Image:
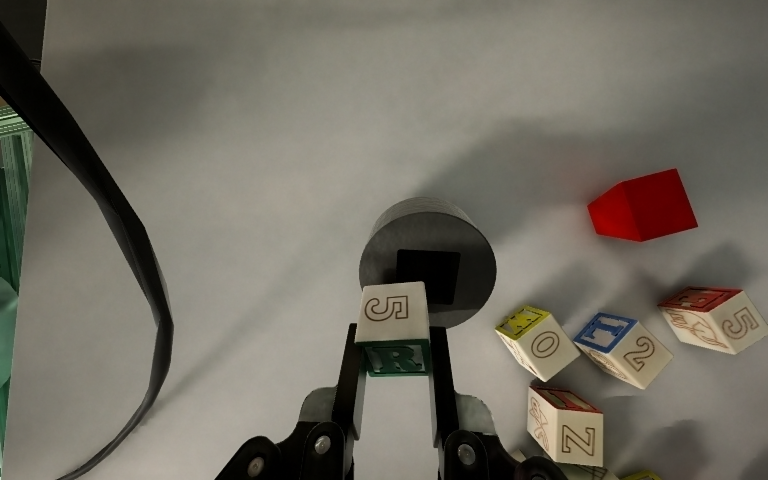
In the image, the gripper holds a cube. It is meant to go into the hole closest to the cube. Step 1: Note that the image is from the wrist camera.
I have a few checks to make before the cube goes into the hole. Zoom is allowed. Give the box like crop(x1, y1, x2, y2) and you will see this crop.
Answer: crop(330, 200, 530, 400)
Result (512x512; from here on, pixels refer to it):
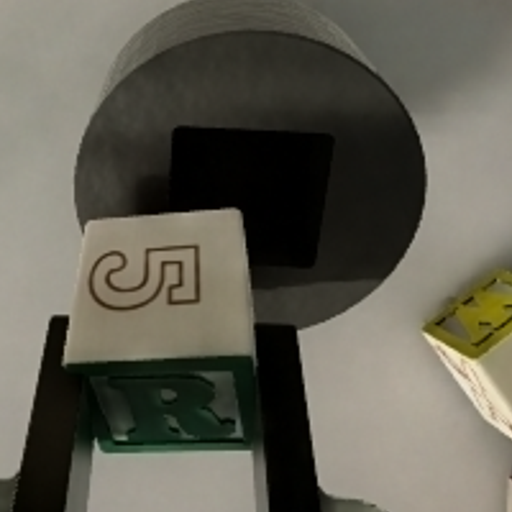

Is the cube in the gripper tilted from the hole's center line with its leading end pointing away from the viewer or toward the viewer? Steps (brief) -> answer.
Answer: If it were straight, the cube would be seen about 35° from end-on
It's seen about 51° from end-on
Its tail end leans 51 - 35 = 16° away from the viewer, so its leading end points toward the viewer
Answer: toward

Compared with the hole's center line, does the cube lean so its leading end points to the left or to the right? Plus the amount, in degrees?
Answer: 1° right

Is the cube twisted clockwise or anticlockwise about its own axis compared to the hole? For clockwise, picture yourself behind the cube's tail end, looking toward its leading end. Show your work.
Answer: Across its leading end, its midline runs from [100, 268] to [247, 258]
Matched to the hole, that would run from [98, 259] to [247, 267]
So it's rolled about 11° anticlockwise
Answer: anticlockwise

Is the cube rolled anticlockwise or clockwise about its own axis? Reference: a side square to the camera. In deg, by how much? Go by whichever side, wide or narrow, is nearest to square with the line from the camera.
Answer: 10° anticlockwise

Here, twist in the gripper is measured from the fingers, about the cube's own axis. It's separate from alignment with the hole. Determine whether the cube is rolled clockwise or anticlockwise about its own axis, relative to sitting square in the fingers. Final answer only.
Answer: anticlockwise

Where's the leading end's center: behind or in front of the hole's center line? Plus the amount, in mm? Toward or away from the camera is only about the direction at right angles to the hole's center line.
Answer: 10.2 mm behind

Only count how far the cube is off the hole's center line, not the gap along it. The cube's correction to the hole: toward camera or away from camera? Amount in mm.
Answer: Toward camera, 10.2 mm.

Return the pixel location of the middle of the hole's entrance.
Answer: [246, 199]

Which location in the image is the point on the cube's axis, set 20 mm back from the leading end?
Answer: [169, 352]

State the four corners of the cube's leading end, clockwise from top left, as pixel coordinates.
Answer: [83, 218], [240, 205], [254, 304], [115, 312]

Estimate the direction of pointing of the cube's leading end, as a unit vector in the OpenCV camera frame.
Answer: [0.07, -0.60, 0.80]

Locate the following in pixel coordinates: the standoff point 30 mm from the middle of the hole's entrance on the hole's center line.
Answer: [260, 292]

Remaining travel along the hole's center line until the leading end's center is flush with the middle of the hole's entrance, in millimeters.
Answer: 6.9 mm

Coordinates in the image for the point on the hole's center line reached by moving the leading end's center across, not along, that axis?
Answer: [248, 217]

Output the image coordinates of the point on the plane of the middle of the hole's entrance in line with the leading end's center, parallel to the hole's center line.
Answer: [173, 244]
